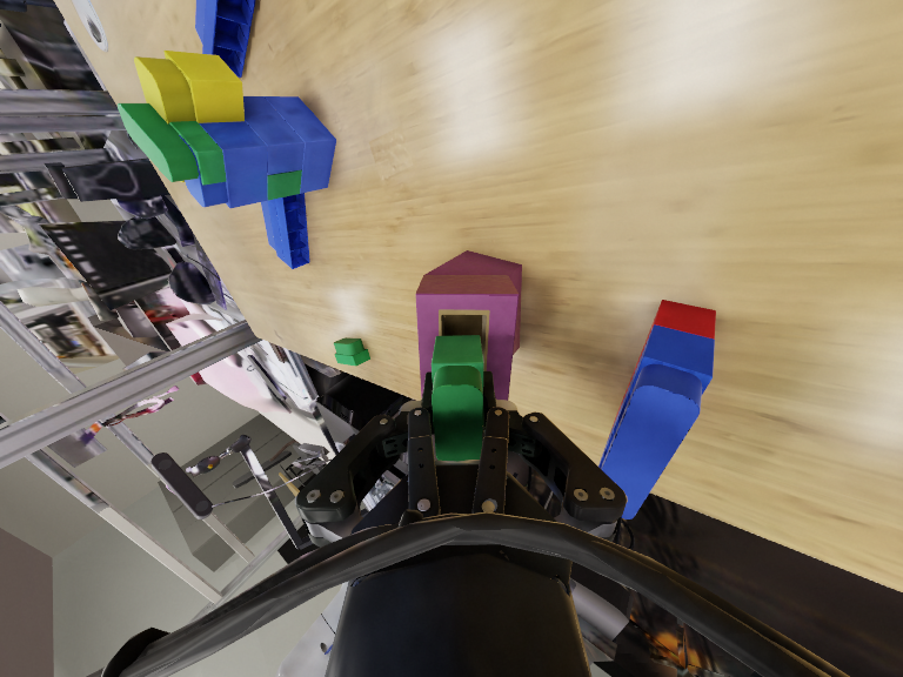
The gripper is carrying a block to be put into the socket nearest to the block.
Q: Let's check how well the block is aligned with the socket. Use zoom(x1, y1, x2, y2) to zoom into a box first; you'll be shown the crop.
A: zoom(370, 240, 550, 420)
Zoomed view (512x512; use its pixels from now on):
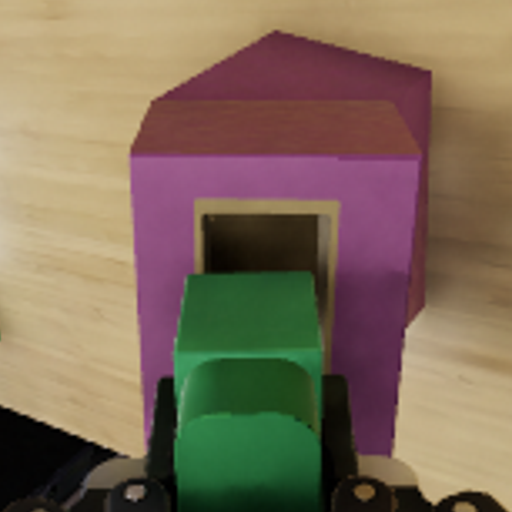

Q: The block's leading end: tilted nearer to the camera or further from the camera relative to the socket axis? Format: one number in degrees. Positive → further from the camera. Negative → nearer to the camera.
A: 0

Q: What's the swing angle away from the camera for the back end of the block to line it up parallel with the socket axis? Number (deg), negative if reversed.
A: 0

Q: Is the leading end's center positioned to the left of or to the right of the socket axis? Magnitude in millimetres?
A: left, 3 mm

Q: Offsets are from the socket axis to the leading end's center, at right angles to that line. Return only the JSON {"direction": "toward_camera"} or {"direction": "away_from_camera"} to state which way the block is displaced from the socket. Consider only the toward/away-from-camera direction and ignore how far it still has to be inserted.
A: {"direction": "away_from_camera"}

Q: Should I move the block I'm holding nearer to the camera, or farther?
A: I should move it nearer.
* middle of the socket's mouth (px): [264, 326]
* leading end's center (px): [251, 380]
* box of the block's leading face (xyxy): [186, 271, 312, 476]
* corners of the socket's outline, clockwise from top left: [201, 213], [331, 214], [320, 426], [205, 425]
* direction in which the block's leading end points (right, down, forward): [0.03, -0.44, 0.90]
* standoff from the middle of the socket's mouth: 7 mm
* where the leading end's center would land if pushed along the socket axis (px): [251, 365]
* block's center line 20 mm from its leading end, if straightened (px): [251, 425]
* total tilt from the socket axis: 0 degrees
